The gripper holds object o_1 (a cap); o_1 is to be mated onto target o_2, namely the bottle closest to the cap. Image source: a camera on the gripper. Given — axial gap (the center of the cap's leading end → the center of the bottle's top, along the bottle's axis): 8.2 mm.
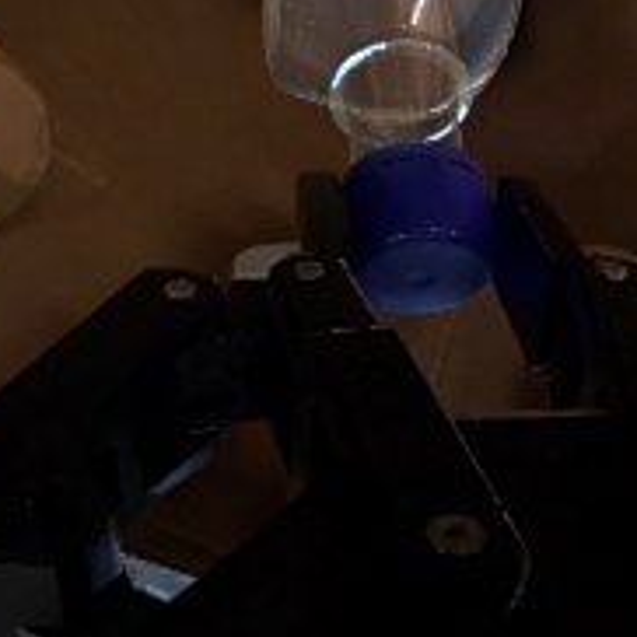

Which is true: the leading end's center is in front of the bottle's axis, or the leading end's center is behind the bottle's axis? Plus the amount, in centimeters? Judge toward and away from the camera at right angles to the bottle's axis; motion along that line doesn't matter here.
0.0 cm
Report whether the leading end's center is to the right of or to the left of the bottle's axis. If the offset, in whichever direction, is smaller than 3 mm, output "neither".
neither
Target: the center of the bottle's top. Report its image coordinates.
(406, 158)
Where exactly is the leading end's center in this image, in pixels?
(411, 187)
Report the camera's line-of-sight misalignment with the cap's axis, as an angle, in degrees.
53
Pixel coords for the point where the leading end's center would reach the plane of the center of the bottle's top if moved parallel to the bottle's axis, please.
(408, 157)
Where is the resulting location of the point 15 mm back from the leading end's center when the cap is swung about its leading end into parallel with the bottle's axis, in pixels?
(417, 246)
